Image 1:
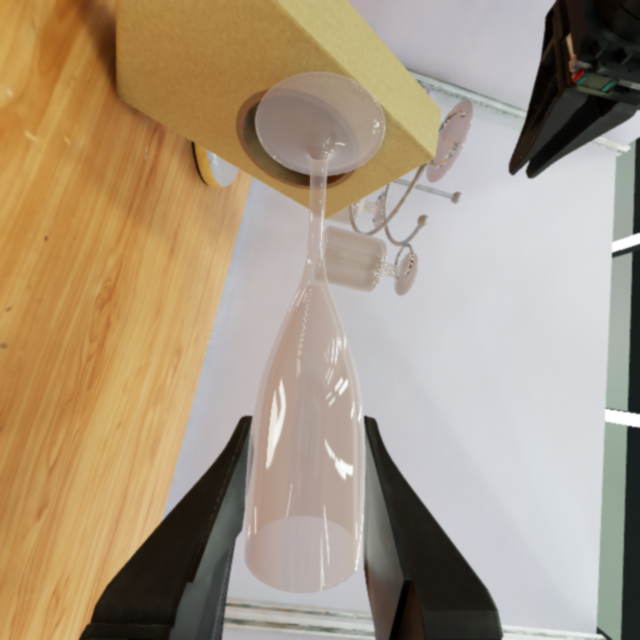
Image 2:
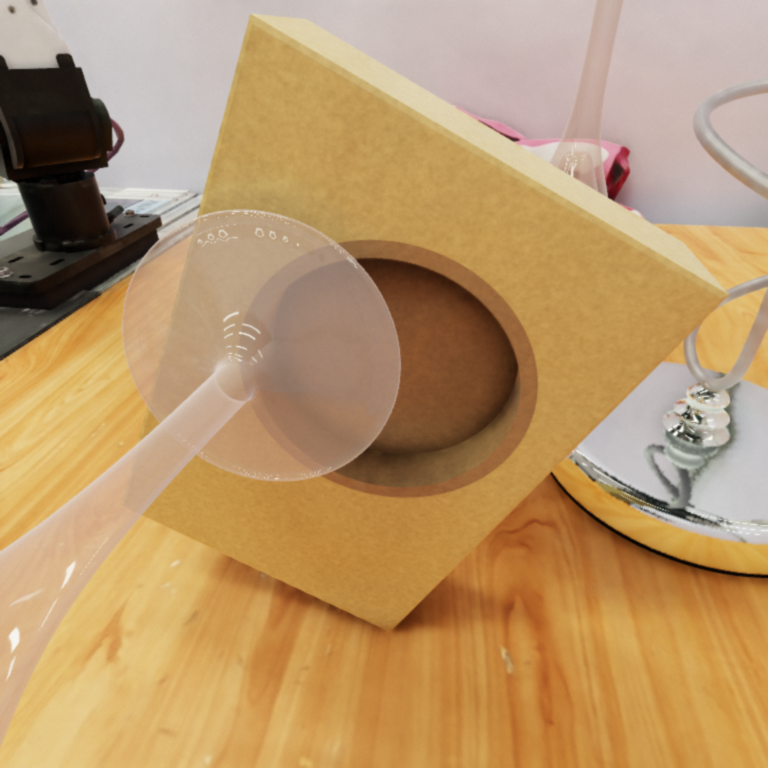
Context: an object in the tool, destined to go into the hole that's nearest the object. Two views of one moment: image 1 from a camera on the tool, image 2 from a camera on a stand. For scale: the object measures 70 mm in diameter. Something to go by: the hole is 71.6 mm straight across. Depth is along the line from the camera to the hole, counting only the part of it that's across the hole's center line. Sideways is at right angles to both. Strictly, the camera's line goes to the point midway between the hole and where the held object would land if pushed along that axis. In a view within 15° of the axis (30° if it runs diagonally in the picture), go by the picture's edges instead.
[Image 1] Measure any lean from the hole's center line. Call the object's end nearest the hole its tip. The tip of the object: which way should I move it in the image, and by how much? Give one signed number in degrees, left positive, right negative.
-9.7°

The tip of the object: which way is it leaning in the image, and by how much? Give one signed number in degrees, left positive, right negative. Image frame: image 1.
9.7°

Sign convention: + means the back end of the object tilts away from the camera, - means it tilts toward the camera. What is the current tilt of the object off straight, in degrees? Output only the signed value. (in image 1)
+2.0

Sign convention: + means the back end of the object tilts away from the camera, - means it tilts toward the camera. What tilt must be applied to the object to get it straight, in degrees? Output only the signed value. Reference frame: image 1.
-2.0

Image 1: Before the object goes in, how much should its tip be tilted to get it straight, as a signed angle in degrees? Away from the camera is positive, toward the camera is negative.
+2.0°

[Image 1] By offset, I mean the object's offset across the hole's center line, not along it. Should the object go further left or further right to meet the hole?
left

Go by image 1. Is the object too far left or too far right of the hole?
right

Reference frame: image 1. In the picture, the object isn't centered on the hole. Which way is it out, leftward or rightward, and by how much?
Rightward, 10 mm

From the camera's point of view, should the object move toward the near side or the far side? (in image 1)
Toward the far side.

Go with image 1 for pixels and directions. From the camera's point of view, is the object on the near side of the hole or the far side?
The near side.
